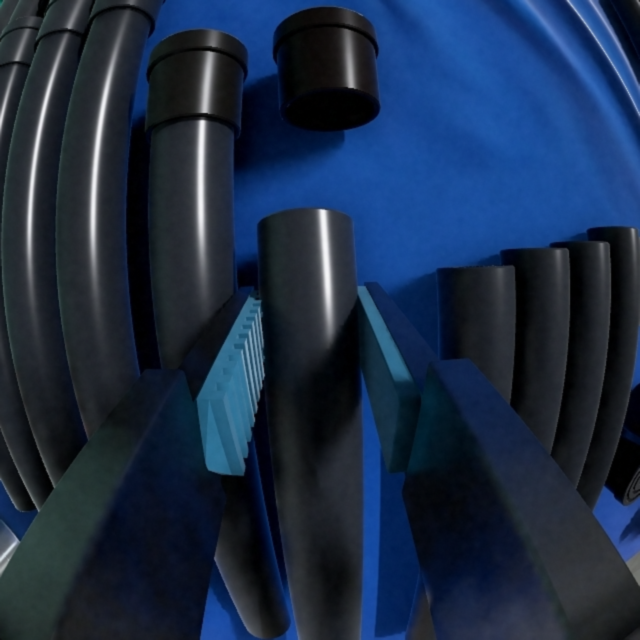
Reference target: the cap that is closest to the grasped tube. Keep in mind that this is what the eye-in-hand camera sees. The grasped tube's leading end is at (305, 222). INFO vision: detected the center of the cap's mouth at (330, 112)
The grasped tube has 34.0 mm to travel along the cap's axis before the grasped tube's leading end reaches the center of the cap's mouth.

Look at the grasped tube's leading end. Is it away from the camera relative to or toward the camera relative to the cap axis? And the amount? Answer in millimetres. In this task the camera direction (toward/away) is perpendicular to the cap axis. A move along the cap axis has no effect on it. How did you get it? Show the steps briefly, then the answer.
Leading end at (305, 222), cap at (330, 112)
Gap along the axis ≈ 34.0 mm
Pushed straight in, it lands at (300, 108)
Its miss has a component of 5.5 px toward the camera
Scale that way ≈ 1.58 px/mm
Offset = 5.5 / 1.58 = 3.5 mm
Answer: Toward, 3.5 mm

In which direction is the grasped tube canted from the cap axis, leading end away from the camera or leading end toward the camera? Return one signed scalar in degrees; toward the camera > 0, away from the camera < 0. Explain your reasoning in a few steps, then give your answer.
If it were straight, the grasped tube would be seen about 82° from end-on
It's seen about 73° from end-on
Its back end leans 82 - 73 = 9° toward the camera, so its leading end points away from the camera
Answer: -9

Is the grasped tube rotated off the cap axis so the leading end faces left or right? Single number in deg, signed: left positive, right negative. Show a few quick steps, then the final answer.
Leading end at (305, 222)
50 mm back along its center line: (314, 414)
If it were straight, that would be at (314, 404)
The difference has a component of 0.9 px right
At about 3.66 px/mm, that's 0.9 / 3.66 = 0.2 mm
Its back end leans asin(0.2 / 50) = 0° that way
Answer: 0
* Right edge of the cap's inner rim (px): (374, 112)
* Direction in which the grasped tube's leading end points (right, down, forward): [-0.05, -1.00, -0.01]
